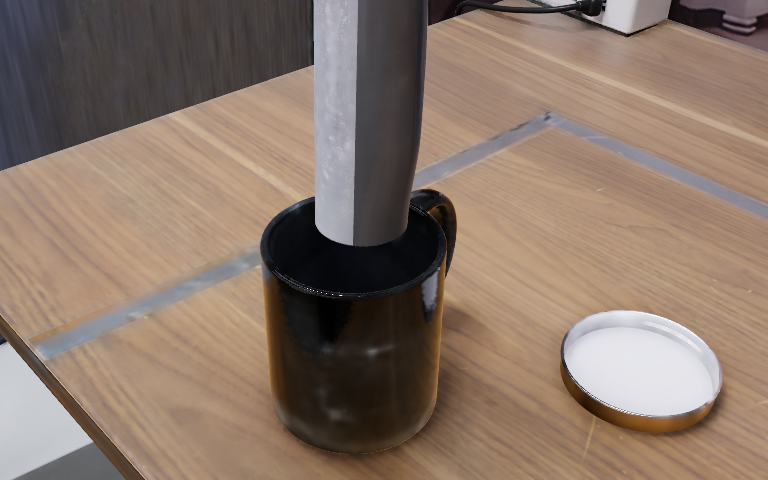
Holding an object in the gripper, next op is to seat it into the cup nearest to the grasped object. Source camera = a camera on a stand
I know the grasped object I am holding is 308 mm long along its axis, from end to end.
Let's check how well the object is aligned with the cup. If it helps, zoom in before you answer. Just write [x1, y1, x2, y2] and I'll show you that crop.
[60, 0, 510, 450]
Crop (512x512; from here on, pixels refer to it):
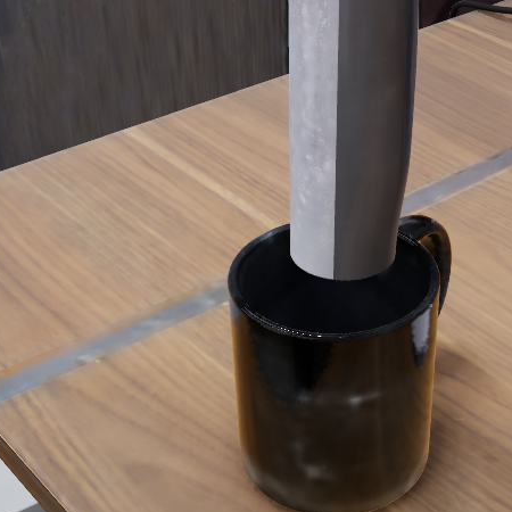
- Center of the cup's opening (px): x=334, y=272
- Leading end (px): x=342, y=253
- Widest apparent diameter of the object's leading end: 105 px
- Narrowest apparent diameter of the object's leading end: 56 px
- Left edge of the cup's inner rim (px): x=235, y=271
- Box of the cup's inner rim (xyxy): [235, 220, 431, 332]
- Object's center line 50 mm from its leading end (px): x=346, y=149
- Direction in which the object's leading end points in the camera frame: [-0.04, 0.84, 0.55]
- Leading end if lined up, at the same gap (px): x=334, y=262
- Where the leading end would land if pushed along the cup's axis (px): x=342, y=262
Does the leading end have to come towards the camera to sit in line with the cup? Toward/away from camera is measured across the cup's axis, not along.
Yes
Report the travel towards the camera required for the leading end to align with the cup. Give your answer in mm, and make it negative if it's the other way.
7
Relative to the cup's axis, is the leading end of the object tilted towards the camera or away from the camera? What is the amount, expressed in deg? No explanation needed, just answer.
Towards, 2 degrees
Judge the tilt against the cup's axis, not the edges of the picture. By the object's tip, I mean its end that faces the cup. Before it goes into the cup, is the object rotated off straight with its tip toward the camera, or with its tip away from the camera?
It's rotated with its tip toward the camera.
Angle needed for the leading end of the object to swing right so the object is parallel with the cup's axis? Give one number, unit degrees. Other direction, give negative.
1
